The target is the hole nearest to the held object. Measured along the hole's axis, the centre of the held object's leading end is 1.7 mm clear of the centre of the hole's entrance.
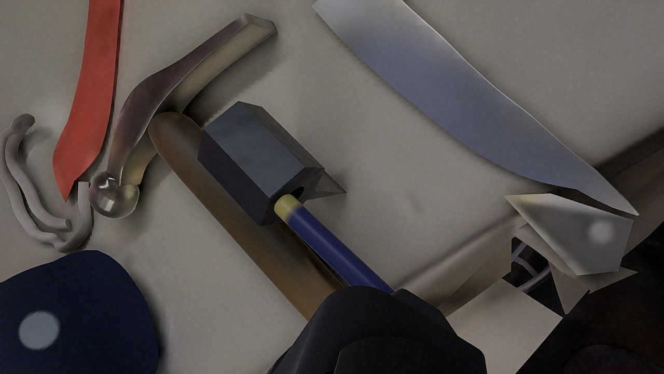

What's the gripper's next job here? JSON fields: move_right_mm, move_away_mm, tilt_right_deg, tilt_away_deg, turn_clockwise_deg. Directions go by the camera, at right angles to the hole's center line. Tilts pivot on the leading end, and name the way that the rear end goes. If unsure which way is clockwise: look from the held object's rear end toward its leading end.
{"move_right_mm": 3.9, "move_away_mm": 9.7, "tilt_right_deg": -3, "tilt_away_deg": 5, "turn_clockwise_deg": 0}
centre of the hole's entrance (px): (293, 197)
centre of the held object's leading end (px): (281, 201)
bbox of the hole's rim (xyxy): [281, 186, 304, 208]
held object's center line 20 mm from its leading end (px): (323, 241)
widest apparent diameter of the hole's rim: 30 px
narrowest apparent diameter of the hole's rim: 10 px
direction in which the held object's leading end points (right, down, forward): [-0.70, -0.62, 0.37]
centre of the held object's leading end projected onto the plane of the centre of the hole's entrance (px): (278, 198)
